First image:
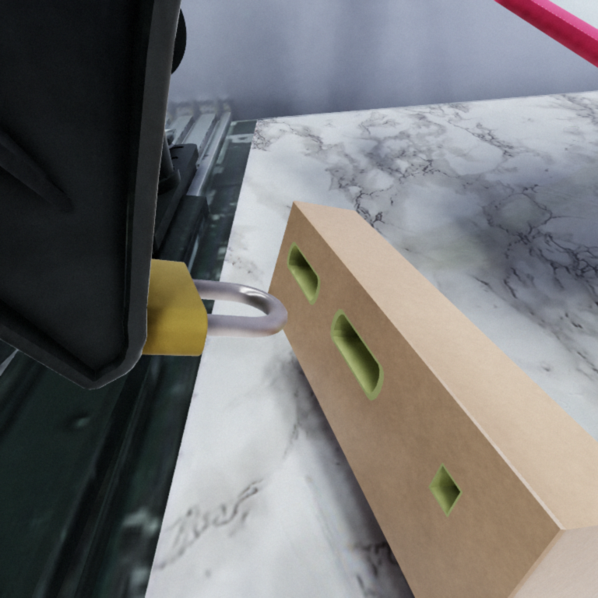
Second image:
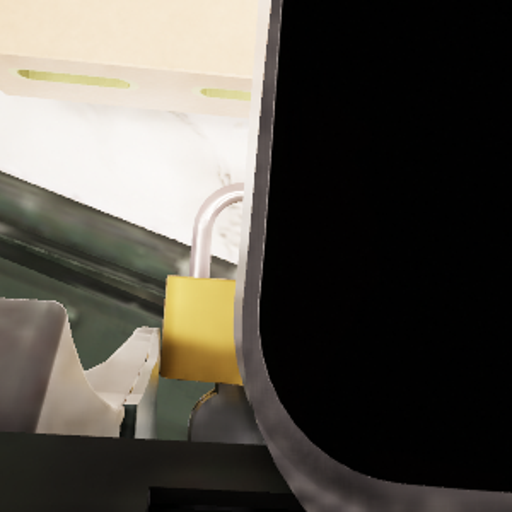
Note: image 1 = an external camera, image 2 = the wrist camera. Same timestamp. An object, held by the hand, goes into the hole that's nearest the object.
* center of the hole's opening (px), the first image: (354, 351)
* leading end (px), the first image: (285, 311)
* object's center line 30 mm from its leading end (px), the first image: (167, 303)
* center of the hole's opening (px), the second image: (255, 97)
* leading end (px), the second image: (247, 182)
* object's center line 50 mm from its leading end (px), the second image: (232, 387)
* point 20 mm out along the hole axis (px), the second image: (248, 170)
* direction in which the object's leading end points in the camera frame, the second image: [0.07, -0.99, 0.11]
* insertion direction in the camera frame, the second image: [0.09, -0.99, 0.10]
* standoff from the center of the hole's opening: 24.6 mm
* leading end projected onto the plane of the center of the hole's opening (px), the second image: (255, 85)
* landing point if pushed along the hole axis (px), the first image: (366, 317)

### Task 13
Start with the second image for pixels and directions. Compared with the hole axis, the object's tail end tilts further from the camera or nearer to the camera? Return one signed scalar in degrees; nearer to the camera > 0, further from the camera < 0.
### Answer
0.6

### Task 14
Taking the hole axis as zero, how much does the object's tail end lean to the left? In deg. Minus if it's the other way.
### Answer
-1.1

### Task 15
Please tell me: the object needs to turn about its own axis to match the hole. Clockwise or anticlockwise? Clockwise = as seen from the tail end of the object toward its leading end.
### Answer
clockwise

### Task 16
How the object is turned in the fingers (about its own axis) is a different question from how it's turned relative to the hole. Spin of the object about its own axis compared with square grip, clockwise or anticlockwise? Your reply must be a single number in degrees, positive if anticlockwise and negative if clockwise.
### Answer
7.1

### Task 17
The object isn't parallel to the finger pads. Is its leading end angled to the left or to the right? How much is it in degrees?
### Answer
right, 0.3 degrees

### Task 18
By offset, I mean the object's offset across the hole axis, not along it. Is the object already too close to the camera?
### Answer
Yes

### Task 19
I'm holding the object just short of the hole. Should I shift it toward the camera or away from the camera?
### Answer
I should shift it away from the camera.
